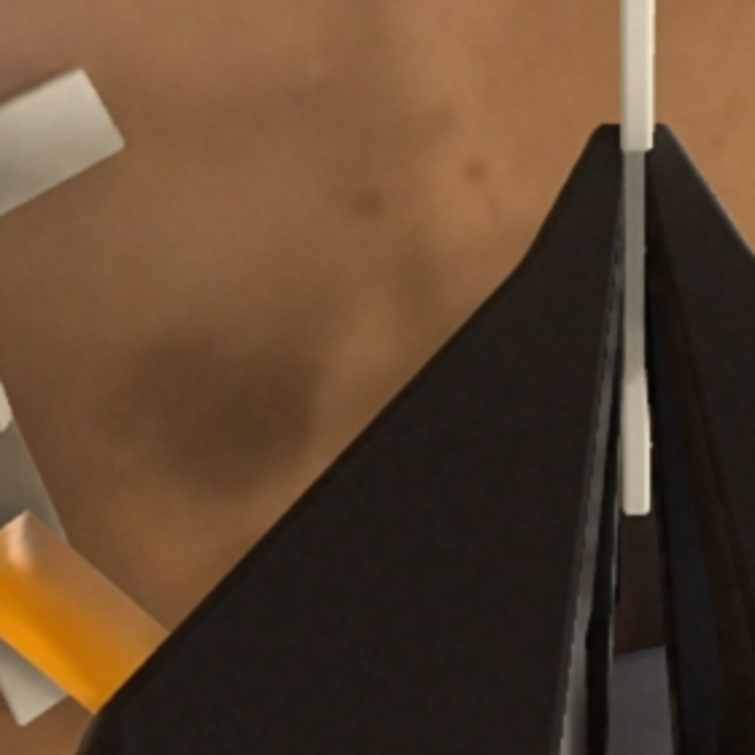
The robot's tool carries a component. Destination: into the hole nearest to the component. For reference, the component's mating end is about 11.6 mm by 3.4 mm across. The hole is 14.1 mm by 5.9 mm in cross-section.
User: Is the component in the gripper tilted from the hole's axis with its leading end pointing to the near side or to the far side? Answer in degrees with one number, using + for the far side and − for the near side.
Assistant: 9

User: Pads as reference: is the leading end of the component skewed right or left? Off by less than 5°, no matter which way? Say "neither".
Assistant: neither

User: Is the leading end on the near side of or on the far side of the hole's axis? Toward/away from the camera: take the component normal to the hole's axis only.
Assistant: Far side

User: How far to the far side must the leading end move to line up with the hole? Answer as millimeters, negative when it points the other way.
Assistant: -7

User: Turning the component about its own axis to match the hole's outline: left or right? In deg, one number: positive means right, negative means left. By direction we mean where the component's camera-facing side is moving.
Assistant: 1

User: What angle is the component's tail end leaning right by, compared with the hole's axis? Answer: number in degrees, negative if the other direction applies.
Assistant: 13

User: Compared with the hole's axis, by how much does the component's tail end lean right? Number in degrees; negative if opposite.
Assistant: 13

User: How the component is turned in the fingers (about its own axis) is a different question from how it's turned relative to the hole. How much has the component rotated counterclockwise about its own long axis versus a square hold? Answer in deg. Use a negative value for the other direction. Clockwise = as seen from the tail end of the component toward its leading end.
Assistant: 0

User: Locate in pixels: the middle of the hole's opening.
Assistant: [595, 556]

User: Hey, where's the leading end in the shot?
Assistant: [635, 475]

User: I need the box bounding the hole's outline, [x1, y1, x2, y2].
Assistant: [569, 501, 619, 619]

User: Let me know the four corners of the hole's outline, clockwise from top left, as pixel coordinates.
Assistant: [574, 511], [619, 501], [619, 608], [569, 619]

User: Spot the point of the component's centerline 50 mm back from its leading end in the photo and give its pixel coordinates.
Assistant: [636, 138]

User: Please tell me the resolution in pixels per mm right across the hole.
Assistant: 8.6

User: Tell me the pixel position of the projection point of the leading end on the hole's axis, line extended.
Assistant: [592, 547]

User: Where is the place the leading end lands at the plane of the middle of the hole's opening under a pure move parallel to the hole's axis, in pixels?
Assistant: [638, 484]
